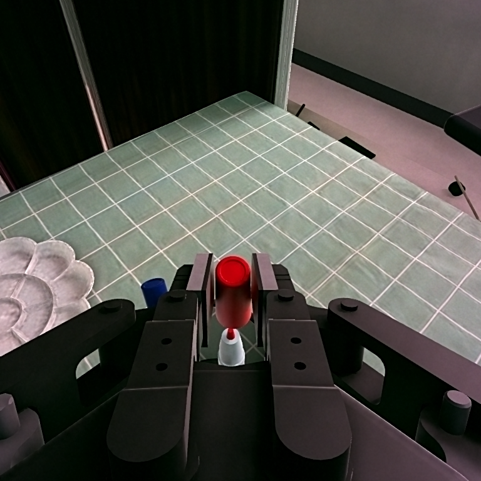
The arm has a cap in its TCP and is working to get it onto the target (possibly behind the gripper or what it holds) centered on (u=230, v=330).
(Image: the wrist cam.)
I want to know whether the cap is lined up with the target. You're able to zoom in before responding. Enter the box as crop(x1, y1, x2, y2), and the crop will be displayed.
crop(180, 240, 280, 340)
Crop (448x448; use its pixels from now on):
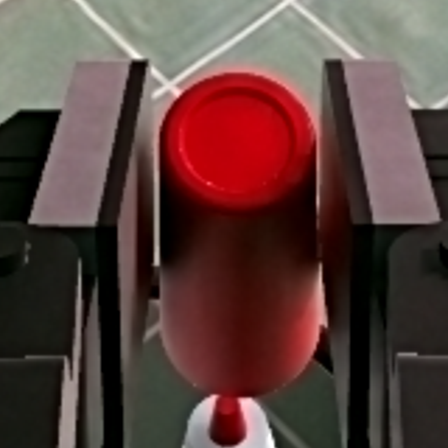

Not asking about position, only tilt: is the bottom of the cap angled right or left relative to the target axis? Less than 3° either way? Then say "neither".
neither

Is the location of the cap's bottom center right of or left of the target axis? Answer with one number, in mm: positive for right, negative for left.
1.6

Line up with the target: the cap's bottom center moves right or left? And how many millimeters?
1.6 mm left

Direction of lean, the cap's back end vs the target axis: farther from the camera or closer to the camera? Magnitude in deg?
9° closer

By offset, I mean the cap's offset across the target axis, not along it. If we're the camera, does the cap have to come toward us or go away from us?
away from us

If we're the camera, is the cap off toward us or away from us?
toward us

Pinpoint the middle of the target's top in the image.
(227, 403)

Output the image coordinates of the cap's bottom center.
(240, 321)

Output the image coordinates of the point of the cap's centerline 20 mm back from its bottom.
(238, 248)

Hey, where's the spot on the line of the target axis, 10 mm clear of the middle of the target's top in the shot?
(226, 363)

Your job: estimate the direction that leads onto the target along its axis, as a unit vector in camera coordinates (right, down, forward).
[-0.01, 0.65, 0.76]

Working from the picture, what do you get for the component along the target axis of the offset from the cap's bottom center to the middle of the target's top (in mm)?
26.9

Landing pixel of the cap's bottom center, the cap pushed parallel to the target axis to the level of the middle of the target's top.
(241, 433)
